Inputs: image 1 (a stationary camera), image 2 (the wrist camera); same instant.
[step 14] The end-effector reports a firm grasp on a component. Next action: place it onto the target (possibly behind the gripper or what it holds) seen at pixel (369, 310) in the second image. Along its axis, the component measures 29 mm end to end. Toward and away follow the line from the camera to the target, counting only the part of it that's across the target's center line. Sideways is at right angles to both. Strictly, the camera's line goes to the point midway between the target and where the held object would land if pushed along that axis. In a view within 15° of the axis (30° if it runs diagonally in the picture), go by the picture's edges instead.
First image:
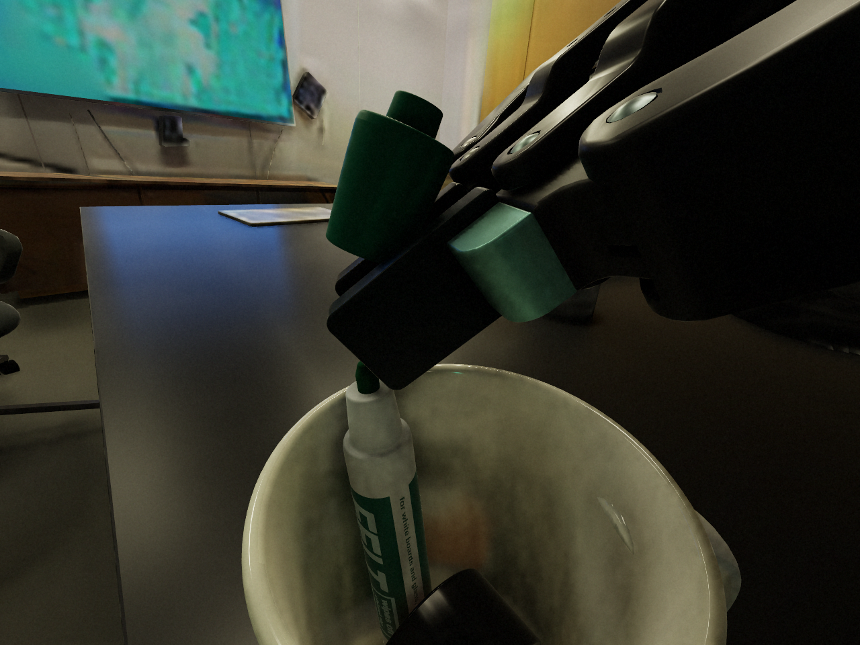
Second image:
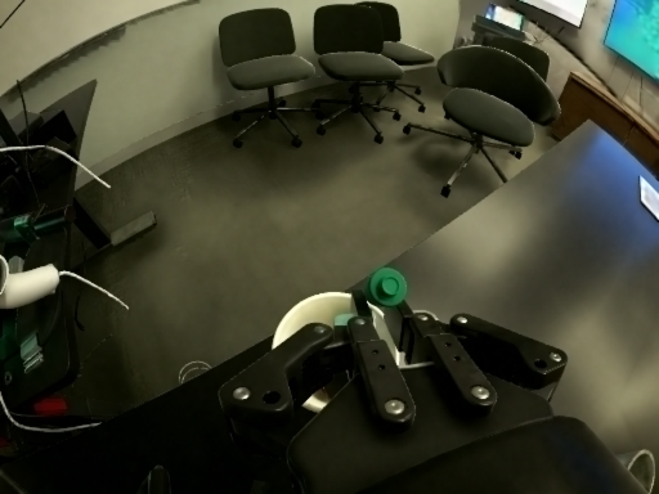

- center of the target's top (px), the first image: [365, 361]
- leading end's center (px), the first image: [365, 250]
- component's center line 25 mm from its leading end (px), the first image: [409, 121]
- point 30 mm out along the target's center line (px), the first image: [364, 227]
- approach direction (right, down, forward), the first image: [-0.07, 0.91, 0.40]
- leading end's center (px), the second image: [378, 292]
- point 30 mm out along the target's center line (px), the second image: [376, 288]
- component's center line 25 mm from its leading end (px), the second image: [389, 285]
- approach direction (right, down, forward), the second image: [-0.02, 0.58, 0.81]
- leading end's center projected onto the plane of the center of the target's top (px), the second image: [371, 310]
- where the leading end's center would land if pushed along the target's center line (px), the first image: [366, 357]

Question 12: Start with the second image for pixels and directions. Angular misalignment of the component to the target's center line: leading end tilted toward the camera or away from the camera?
away

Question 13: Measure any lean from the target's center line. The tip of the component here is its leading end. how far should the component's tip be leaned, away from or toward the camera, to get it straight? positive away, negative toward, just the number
-17°

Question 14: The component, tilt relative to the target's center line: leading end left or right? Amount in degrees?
left, 8°

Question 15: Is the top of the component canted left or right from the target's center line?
right

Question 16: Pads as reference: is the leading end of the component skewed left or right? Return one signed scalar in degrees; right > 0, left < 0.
0
